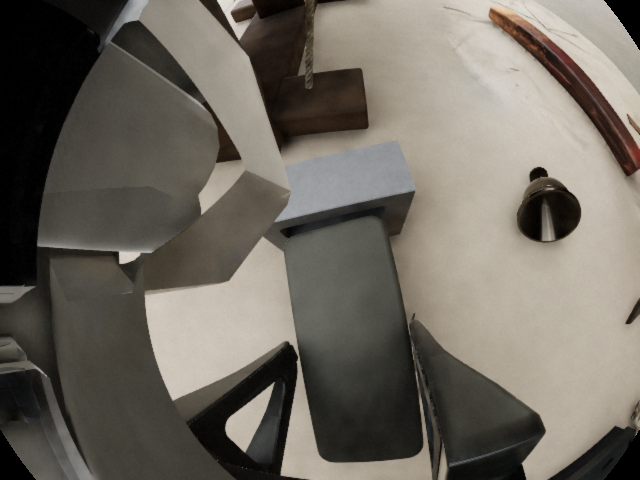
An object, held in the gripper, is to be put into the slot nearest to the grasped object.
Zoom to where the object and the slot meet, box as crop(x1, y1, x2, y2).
crop(180, 120, 540, 480)
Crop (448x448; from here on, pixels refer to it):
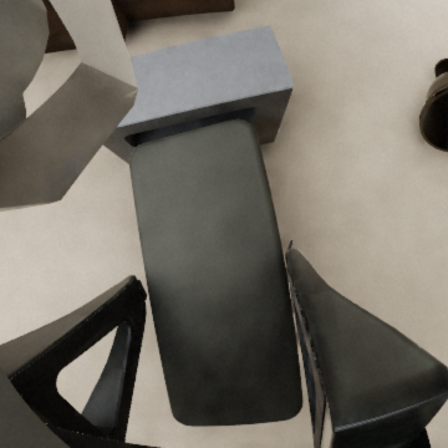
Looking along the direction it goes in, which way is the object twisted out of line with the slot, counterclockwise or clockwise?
It's twisted 8° counterclockwise out of line.
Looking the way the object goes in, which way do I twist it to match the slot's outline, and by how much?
Clockwise, 8°
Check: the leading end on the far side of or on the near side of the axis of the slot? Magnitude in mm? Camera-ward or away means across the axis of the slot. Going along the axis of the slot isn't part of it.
2.0 mm to the near side
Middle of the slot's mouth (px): (192, 127)
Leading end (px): (189, 134)
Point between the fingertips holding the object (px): (211, 277)
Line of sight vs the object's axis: 71°
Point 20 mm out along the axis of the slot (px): (201, 173)
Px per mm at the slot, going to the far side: 0.8
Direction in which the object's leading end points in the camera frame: [-0.16, -0.94, 0.29]
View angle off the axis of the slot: 69°
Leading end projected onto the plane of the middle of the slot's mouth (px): (188, 127)
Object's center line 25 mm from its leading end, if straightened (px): (200, 192)
